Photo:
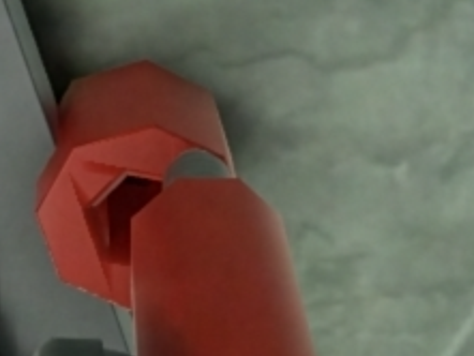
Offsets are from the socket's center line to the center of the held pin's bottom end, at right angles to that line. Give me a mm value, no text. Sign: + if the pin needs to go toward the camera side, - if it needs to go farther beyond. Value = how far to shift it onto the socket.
-5.8
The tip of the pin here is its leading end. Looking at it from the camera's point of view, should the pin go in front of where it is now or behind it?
behind
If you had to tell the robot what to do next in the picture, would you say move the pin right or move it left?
I'd say move it left.
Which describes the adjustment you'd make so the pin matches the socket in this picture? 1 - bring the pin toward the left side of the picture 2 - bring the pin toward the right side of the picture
1
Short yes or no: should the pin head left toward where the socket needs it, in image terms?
Yes
